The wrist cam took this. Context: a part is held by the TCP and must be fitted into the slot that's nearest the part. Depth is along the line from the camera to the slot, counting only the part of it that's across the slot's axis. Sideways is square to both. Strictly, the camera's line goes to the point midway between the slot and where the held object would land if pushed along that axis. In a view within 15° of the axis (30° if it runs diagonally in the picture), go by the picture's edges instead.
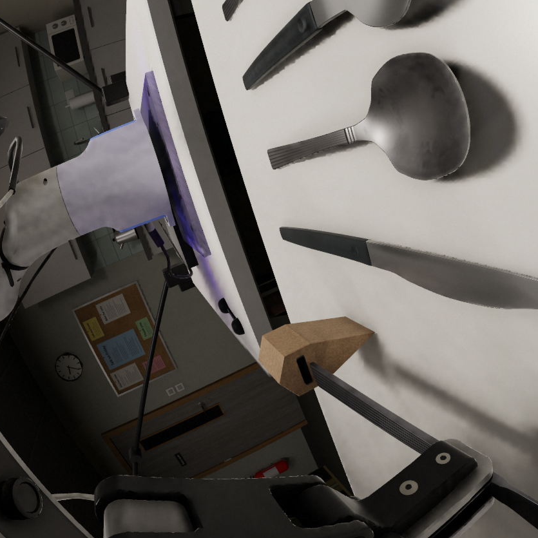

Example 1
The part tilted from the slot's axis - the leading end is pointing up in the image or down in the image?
down
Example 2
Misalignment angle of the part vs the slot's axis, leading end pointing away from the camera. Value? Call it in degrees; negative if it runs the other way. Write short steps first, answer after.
If it were straight, the part would be seen about 36° from end-on
It's seen about 37° from end-on
Its tail end leans 37 - 36 = 1° farther from the camera, so its leading end points closer to the camera
Answer: -1
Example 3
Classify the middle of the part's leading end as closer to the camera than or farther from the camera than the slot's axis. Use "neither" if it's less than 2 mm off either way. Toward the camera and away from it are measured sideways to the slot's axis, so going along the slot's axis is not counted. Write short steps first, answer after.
Leading end at (314, 373), slot at (304, 370)
Gap along the axis ≈ 3.9 mm
Pushed straight in, it lands at (311, 370)
Its miss has a component of 5.0 px farther from the camera
Scale that way ≈ 1.53 px/mm
Offset = 5.0 / 1.53 = 3.3 mm
Answer: farther
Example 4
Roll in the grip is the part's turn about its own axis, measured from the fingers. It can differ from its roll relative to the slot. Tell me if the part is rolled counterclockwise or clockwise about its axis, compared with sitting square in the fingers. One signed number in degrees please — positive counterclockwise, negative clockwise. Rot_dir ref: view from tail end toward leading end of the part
0
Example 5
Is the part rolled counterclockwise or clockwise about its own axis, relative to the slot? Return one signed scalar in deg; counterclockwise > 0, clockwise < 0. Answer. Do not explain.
+2
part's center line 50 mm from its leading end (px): (373, 412)
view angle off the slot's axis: 35 deg
